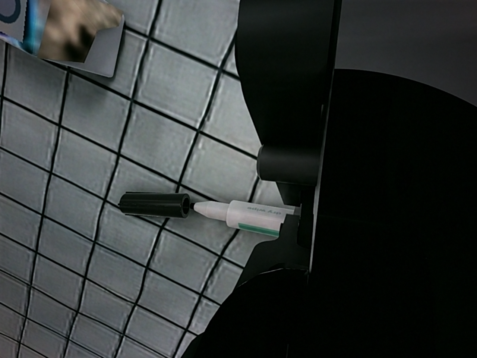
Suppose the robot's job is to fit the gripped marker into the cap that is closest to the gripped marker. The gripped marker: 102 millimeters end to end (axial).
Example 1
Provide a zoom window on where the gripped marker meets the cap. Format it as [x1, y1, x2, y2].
[150, 140, 250, 240]
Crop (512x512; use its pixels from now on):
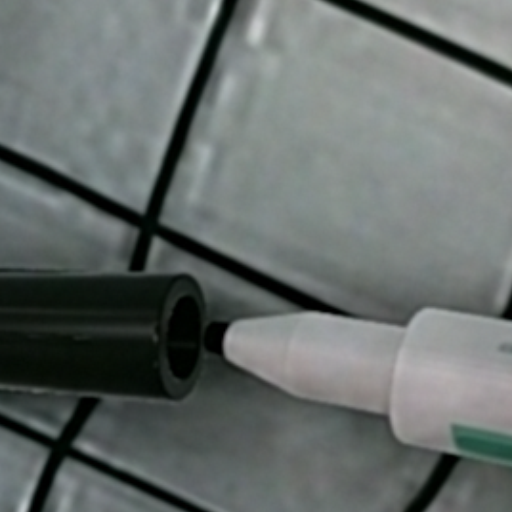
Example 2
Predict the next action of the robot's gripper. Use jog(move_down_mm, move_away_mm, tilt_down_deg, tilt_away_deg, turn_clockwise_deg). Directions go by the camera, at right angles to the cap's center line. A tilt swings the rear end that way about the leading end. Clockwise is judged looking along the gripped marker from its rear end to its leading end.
jog(0.3, 0.1, -7, 11, 0)
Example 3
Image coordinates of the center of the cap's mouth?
[184, 337]
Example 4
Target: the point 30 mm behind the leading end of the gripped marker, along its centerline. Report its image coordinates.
[439, 379]
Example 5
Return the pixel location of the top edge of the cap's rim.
[187, 295]
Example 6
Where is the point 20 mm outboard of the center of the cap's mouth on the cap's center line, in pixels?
[343, 343]
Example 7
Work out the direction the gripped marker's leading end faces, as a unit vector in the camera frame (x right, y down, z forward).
[-0.93, -0.12, 0.36]
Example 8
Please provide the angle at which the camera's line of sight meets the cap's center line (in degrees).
67°
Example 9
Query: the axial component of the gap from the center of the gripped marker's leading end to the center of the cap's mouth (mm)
3.6 mm
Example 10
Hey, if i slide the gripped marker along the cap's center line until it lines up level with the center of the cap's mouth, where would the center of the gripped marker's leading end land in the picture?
[184, 335]
